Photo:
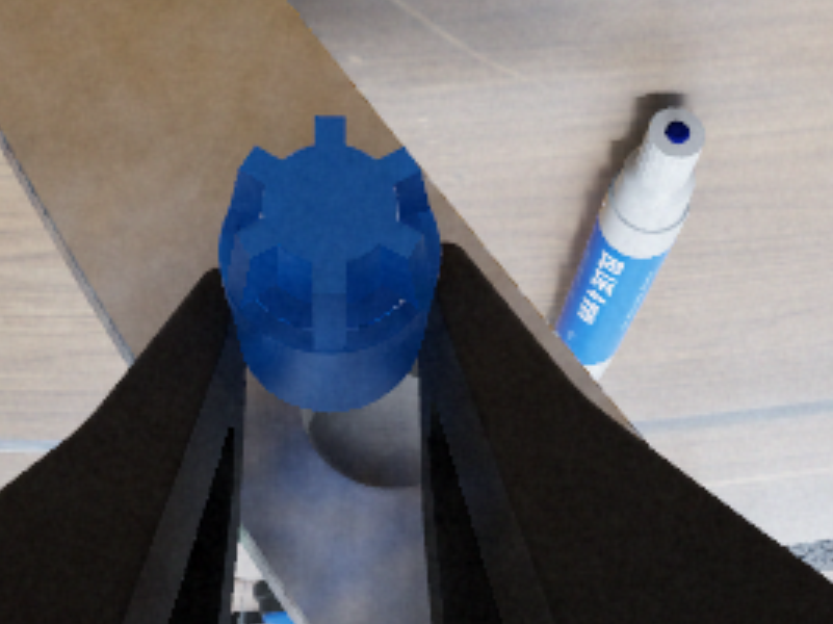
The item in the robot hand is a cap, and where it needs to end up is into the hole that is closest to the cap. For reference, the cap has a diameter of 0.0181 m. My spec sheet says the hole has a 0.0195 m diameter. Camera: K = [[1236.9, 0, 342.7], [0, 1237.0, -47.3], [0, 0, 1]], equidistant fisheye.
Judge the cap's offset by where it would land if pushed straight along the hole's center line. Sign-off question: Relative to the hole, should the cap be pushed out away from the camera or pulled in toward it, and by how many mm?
In toward the camera, 1.4 mm

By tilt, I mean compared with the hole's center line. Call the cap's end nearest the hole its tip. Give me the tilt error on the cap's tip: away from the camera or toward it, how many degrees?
Away from the camera, 3°

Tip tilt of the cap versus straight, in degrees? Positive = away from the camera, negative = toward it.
+3°

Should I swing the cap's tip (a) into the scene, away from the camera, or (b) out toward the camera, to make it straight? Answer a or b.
b

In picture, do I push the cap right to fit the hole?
Yes

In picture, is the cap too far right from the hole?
No
